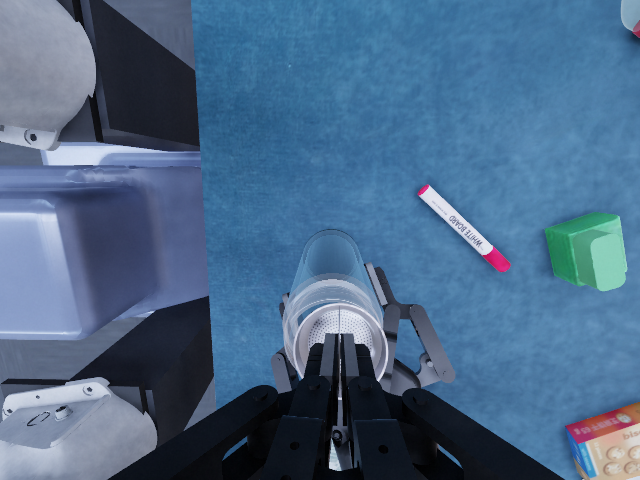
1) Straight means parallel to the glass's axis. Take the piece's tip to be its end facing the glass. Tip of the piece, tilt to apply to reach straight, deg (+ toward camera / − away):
16°
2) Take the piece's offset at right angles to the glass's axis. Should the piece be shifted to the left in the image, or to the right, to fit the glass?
It should be shifted to the left.
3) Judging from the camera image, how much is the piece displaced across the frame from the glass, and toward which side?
4.2 mm toward the right
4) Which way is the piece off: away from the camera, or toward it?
toward
